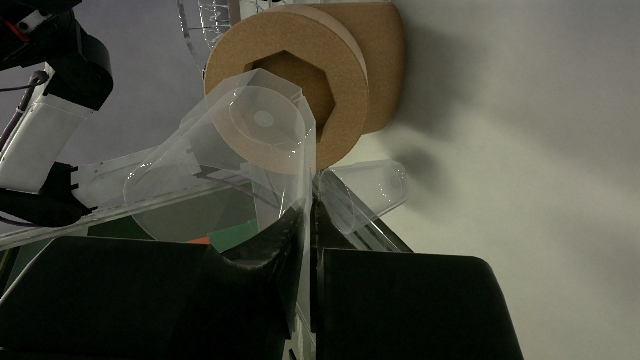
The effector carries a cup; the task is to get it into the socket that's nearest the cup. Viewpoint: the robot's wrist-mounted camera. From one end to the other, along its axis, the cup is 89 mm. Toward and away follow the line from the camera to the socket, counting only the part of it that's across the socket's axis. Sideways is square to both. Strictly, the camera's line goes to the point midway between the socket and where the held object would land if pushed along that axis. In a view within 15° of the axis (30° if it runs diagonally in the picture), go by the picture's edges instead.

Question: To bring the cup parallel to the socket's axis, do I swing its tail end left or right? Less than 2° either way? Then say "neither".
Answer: left
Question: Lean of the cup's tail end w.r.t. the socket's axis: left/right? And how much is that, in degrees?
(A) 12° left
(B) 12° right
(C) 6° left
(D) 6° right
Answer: D
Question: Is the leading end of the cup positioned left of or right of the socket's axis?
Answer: left
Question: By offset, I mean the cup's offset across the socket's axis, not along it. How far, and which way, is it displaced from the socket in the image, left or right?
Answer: 8 mm left
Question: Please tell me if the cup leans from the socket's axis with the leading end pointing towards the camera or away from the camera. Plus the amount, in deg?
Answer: towards, 10°
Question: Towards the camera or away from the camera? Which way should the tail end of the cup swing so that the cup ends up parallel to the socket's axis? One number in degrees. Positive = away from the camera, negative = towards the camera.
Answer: -10
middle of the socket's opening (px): [285, 106]
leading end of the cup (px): [265, 115]
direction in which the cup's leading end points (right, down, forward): [0.11, -0.72, 0.68]
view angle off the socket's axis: 24°
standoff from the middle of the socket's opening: 22 mm
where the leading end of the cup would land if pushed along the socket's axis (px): [272, 103]
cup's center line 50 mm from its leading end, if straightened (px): [241, 153]
